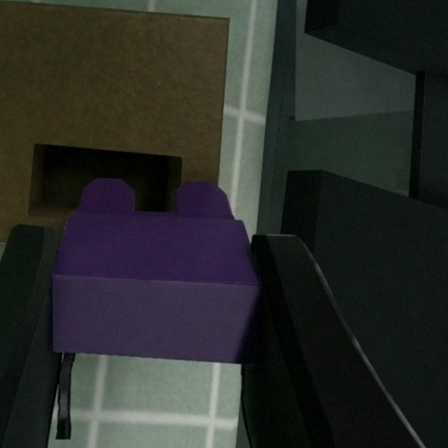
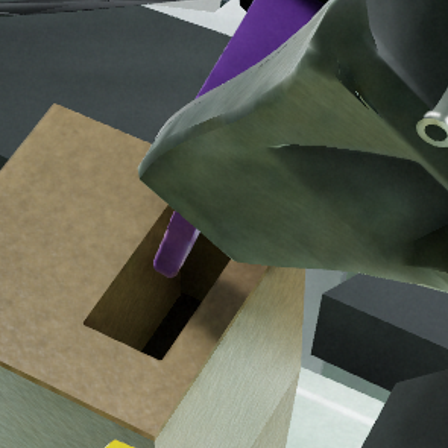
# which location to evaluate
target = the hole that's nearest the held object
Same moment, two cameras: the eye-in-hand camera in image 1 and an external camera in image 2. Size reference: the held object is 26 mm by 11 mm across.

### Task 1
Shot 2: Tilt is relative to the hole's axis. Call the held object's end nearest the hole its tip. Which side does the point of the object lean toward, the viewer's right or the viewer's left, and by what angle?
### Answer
The viewer's left, 12°
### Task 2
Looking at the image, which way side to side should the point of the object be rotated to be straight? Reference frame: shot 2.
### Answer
Right
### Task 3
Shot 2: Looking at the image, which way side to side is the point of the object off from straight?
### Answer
Left
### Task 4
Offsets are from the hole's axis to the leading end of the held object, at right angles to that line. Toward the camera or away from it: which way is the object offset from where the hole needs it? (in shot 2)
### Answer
Away
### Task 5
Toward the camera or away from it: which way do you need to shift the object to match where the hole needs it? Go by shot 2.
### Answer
Toward
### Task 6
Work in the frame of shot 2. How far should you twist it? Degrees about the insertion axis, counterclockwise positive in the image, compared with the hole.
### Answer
-4
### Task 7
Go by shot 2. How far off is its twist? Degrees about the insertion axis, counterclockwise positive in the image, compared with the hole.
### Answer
+4
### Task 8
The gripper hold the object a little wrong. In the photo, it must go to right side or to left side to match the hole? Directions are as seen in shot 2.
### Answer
Left side
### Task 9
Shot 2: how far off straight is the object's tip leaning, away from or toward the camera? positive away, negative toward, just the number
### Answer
+11°
